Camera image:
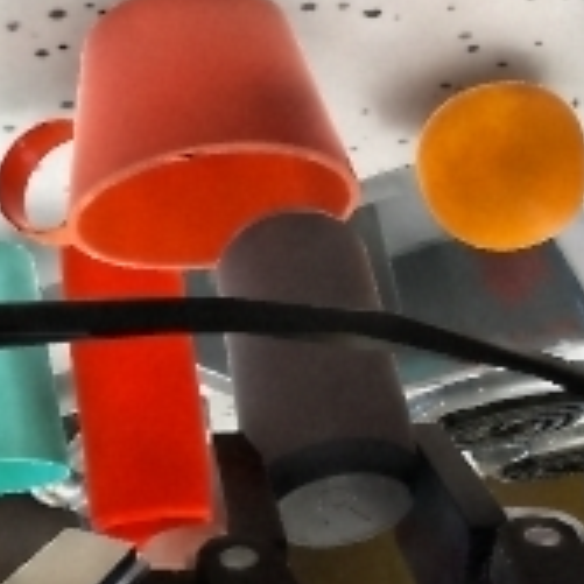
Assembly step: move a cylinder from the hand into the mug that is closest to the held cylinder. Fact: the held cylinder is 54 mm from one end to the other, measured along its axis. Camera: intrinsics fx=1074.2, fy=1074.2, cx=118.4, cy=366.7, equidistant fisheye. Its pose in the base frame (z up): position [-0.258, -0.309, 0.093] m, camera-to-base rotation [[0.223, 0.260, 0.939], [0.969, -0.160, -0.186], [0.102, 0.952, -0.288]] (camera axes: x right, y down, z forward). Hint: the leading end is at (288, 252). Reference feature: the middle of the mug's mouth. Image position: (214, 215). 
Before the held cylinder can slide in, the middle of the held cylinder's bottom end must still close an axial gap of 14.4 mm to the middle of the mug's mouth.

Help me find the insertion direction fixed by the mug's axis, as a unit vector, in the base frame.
[0.00, 0.00, -1.00]
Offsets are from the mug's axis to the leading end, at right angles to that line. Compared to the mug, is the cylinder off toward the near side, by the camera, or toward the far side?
Toward the near side, 10.7 mm.
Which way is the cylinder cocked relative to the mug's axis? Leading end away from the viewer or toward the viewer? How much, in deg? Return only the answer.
Away, 21°
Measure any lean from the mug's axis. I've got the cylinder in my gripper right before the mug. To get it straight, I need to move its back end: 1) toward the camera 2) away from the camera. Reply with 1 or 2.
2
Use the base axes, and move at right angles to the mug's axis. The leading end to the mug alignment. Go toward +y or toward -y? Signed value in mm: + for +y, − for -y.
-13.4
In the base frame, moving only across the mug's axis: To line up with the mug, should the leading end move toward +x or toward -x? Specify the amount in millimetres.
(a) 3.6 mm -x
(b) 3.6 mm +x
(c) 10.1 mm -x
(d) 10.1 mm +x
d
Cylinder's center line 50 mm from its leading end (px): (335, 488)
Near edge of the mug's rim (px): (199, 153)
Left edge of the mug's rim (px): (79, 237)
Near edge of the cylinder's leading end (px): (282, 204)
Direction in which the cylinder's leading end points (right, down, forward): [-0.05, -0.79, 0.61]
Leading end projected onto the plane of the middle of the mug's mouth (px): (276, 181)
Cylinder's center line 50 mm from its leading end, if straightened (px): (331, 525)
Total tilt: 21°
